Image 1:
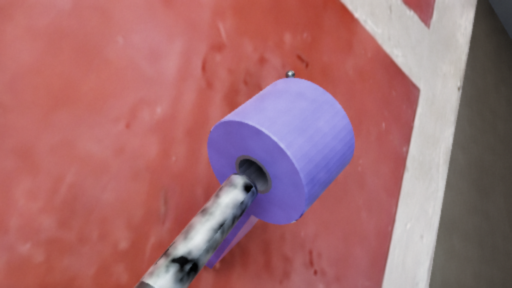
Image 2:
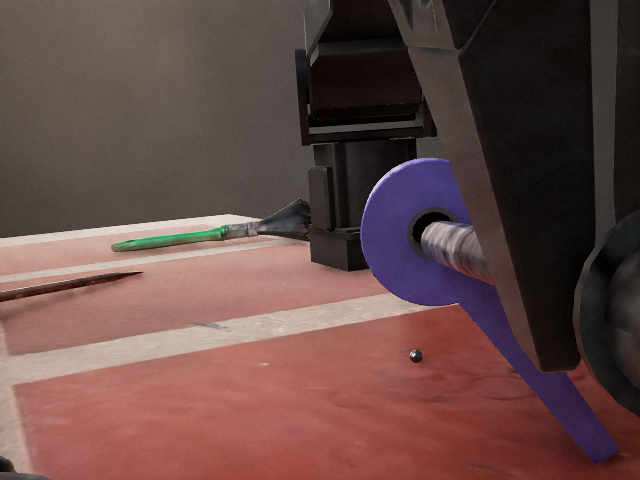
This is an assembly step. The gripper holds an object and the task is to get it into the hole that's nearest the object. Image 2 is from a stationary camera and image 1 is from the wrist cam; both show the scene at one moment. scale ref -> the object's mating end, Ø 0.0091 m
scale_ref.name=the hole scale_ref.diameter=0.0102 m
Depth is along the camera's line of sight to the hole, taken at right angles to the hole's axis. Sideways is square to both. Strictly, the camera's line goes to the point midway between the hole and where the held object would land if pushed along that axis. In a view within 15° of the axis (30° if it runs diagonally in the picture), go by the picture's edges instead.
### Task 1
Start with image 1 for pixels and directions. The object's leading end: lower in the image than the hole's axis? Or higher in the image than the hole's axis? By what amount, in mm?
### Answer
0.4 mm lower
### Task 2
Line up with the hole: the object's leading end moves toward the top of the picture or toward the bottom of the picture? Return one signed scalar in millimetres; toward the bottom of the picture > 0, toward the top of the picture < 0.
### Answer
-0.4
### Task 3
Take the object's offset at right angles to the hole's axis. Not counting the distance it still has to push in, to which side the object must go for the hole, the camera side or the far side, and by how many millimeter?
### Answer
To the camera side, 1.5 mm.
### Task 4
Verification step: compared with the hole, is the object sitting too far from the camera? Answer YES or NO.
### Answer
YES
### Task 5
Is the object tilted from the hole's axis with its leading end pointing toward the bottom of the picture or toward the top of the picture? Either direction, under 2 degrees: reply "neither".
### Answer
Up
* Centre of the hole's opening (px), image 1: (253, 174)
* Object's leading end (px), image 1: (245, 183)
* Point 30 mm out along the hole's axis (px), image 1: (173, 246)
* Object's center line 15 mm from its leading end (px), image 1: (213, 222)
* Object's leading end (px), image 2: (440, 240)
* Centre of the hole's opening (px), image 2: (434, 234)
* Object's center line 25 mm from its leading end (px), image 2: (464, 247)
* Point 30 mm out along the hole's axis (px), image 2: (445, 252)
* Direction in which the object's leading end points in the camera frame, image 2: [-0.02, -0.05, 1.00]
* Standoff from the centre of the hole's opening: 2.8 mm
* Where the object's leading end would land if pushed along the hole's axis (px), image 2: (439, 239)
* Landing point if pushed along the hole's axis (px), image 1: (251, 178)
